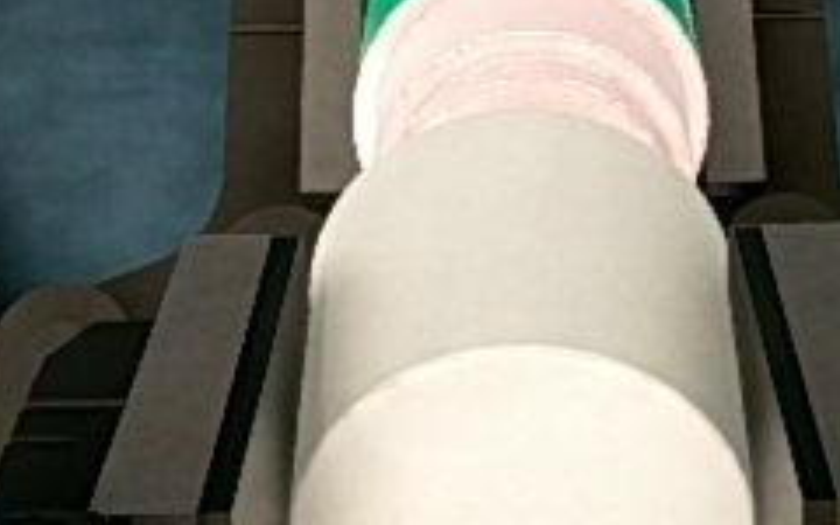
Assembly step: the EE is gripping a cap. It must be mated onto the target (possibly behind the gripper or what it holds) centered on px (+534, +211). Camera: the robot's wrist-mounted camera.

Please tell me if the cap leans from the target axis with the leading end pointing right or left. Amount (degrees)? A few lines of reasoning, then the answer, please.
Leading end at (522, 290)
20 mm back along its center line: (522, 499)
If it were straight, that would be at (527, 451)
The difference has a component of 7.0 px left
At about 18.13 px/mm, that's 7.0 / 18.13 = 0.4 mm
Its back end leans asin(0.4 / 20) = 1° that way, so its leading end points right
=> 1 deg right
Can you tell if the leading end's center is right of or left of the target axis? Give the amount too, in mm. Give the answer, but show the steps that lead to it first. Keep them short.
Leading end at (522, 290), target at (534, 211)
Gap along the axis ≈ 12.4 mm
Pushed straight on, it lands at (519, 208)
Its miss has a component of 14.8 px left
Scale that way ≈ 14.94 px/mm
Offset = 14.8 / 14.94 = 1.0 mm
=> 1.0 mm left
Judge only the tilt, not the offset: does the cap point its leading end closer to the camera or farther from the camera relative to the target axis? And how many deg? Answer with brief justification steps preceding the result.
If it were straight, the cap would be seen about 26° from end-on
It's seen about 34° from end-on
Its back end leans 34 - 26 = 8° farther from the camera, so its leading end points closer to the camera
=> 8 deg closer
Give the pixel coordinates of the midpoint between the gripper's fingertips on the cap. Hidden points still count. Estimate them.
(520, 434)
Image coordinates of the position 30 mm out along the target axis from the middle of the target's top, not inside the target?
(544, 433)
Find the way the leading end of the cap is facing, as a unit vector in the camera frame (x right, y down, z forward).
[-0.01, -0.37, 0.93]
